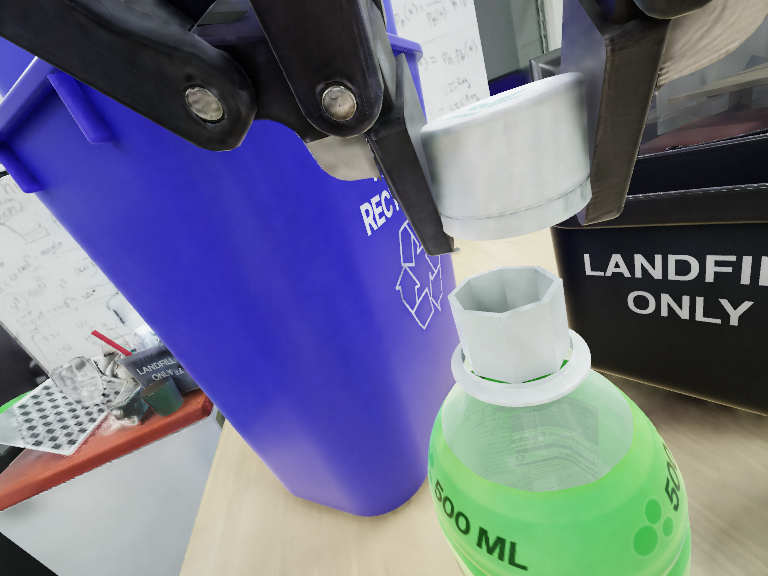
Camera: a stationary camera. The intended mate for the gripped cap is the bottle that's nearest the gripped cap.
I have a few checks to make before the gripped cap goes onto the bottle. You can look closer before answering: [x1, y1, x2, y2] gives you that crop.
[380, 20, 740, 380]
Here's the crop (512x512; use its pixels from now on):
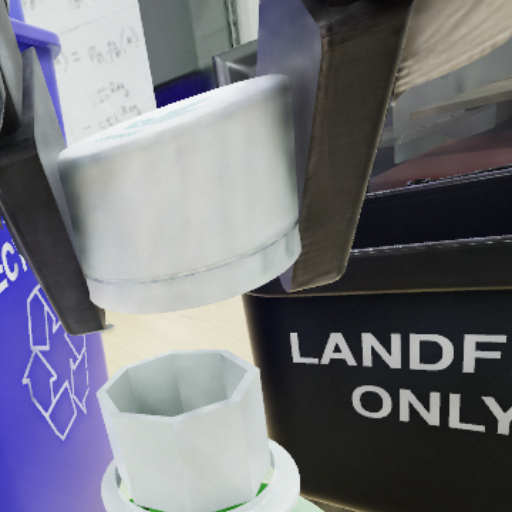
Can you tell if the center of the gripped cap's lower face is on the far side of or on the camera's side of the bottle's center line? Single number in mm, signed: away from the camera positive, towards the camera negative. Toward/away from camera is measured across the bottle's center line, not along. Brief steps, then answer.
Bottom at [186, 267], bottle at [172, 381]
Gap along the axis ≈ 16.4 mm
Pushed straight on, it lands at [203, 364]
Its miss has a component of 10.9 px away from the camera
Scale that way ≈ 2.78 px/mm
Offset = 10.9 / 2.78 = 3.9 mm
=> 3.9
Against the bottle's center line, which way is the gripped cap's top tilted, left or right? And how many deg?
0°
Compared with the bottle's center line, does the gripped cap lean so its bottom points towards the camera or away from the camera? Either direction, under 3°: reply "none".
Away
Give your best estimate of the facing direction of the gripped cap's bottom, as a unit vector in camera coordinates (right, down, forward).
[0.34, 0.82, 0.46]
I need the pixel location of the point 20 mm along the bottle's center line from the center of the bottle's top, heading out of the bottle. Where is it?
[146, 259]
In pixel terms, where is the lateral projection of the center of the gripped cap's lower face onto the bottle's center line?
[151, 283]
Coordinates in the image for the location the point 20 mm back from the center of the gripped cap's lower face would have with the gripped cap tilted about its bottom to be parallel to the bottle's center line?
[160, 123]
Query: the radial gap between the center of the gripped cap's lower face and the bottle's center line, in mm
6.4 mm
